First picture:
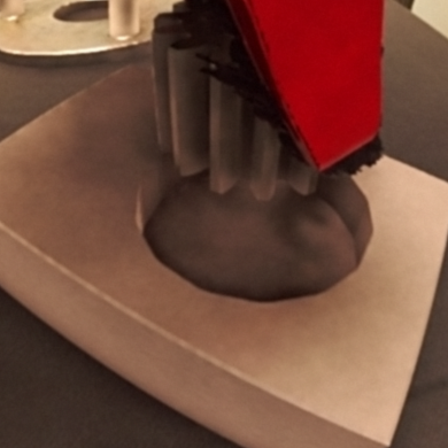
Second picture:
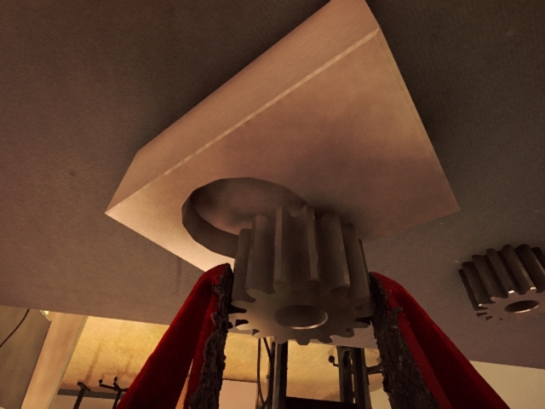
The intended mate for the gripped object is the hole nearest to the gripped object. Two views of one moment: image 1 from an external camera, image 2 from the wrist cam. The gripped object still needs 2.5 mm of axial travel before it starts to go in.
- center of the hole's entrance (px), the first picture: [257, 200]
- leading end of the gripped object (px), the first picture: [258, 132]
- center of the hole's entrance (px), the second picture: [248, 225]
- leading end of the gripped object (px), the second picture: [298, 247]
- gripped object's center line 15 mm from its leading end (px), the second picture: [299, 286]
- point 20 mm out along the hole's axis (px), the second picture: [242, 280]
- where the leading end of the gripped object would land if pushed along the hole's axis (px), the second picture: [298, 241]
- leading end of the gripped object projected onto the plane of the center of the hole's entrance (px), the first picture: [257, 141]
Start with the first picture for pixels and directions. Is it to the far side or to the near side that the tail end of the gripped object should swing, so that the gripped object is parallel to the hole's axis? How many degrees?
2° to the far side
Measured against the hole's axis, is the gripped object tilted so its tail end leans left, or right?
left
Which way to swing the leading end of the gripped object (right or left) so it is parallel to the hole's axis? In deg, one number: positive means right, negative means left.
-3
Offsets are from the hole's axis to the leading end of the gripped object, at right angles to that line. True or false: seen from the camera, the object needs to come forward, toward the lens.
True
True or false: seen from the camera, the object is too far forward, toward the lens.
False
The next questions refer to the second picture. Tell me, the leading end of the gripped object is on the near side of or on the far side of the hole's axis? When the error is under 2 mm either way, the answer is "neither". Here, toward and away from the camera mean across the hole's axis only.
far side
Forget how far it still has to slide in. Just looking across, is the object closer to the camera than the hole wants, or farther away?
farther away
